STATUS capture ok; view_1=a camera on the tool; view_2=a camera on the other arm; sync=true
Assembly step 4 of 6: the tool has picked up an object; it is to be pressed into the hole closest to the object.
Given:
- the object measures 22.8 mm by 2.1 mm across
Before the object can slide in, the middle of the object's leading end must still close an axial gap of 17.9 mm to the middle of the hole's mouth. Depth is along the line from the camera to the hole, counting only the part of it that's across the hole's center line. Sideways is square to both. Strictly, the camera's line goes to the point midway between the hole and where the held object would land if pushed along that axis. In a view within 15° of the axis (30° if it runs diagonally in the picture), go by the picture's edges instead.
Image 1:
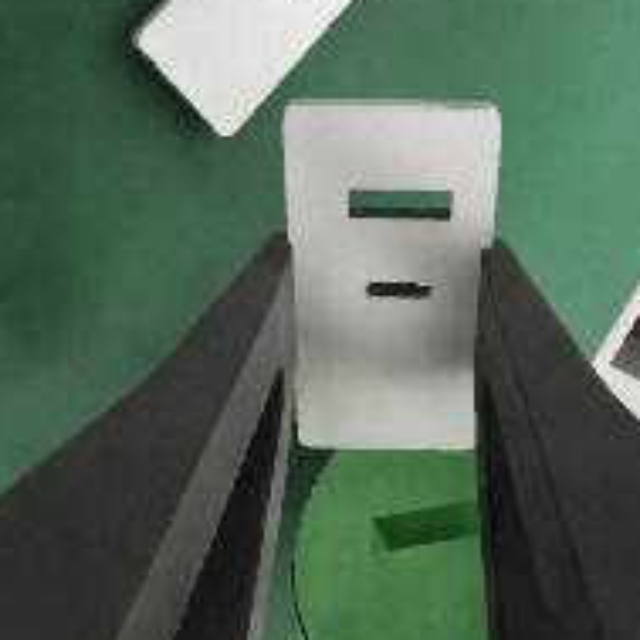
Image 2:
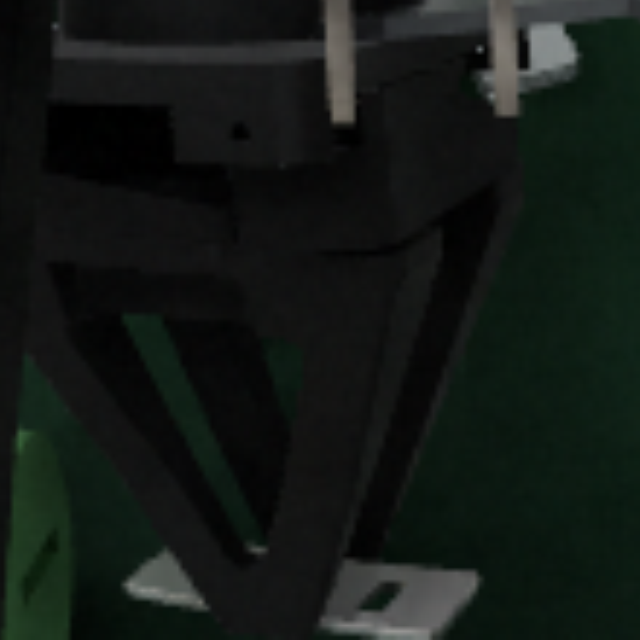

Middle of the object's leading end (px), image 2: (154,563)
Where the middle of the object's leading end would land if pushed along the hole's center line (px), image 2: (45,557)
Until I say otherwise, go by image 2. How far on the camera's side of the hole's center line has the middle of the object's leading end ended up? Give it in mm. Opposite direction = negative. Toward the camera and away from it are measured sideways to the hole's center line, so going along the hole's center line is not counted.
-4
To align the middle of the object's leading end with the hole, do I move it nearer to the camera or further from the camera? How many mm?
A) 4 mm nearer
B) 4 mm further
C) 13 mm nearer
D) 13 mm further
A
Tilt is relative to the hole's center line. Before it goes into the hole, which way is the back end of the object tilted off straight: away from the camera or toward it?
The back end is tilted 17° toward the camera.
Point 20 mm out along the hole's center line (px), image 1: (416,426)
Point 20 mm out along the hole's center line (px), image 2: (163,573)
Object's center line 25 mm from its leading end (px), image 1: (389,294)
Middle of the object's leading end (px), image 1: (387,441)
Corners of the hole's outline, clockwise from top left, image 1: (372,518), (550,485), (555,521), (370,554)
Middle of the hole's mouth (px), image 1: (460,519)
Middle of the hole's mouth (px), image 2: (39,566)
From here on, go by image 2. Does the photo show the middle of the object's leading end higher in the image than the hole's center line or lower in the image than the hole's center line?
Higher
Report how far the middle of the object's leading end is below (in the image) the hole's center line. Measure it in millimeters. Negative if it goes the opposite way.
-2
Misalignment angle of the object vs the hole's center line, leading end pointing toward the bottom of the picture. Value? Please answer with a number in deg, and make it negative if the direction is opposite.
-10
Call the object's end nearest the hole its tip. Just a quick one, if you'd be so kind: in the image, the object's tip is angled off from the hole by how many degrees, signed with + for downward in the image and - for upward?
-10°
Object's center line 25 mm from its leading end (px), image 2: (299,588)
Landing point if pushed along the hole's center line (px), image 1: (428,524)
